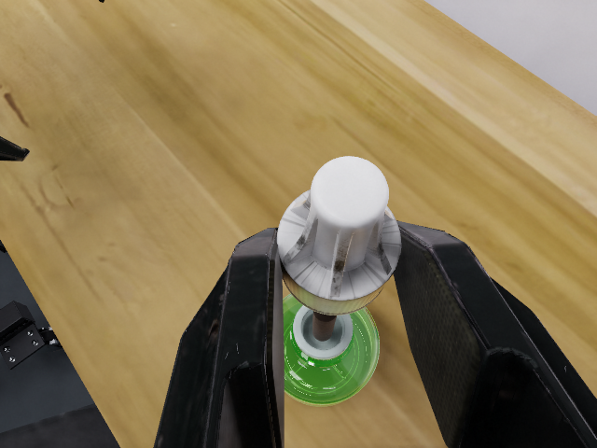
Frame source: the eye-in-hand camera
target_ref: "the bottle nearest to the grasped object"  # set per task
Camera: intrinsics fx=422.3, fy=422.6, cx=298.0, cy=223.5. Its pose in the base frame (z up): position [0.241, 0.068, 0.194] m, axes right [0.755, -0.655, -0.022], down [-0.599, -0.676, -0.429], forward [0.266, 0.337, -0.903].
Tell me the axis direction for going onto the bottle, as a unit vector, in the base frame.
[0.00, 0.00, -1.00]
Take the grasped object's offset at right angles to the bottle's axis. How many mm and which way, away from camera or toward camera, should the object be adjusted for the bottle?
9.5 mm toward the camera.
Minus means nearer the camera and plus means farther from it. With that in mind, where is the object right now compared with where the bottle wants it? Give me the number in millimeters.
+9.5 mm
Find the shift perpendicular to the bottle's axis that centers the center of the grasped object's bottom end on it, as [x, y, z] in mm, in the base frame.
[-7.6, -5.7, 0.0]
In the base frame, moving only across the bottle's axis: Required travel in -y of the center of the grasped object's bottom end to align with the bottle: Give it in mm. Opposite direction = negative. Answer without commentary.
5.7
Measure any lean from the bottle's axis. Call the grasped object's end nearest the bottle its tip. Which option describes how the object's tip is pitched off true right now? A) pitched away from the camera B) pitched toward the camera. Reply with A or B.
A
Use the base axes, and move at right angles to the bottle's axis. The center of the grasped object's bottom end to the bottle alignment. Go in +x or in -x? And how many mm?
7.6 mm -x
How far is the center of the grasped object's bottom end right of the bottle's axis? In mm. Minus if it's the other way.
0.3
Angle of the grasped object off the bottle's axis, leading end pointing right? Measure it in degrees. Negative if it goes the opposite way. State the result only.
-1
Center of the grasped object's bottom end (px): [334, 260]
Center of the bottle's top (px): [325, 309]
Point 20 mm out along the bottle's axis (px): [328, 288]
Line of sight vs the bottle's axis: 14°
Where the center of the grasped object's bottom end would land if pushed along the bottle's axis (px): [331, 277]
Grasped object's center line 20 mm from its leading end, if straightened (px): [339, 228]
